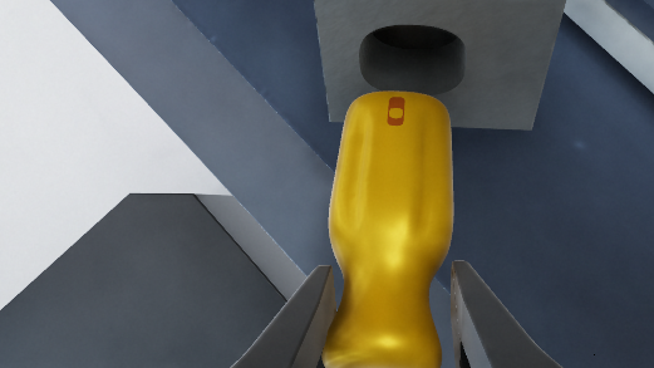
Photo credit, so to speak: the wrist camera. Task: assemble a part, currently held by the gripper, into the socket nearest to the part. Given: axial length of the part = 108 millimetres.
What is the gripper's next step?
Tilt the part's back end 3 deg towards the camera, pivoting on its leading end. Shift the part 2.7 mm right and 9.4 mm towards the camera. Then slide it straight in.

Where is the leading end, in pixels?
(399,114)

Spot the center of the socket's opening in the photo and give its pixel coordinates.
(412,62)

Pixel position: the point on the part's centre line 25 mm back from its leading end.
(393,196)

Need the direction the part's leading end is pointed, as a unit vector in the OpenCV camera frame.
[0.04, -0.73, 0.68]

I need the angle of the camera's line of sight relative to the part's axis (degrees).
49

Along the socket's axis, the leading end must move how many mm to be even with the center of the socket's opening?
10.2 mm

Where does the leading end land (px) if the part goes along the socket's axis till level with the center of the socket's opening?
(401,87)
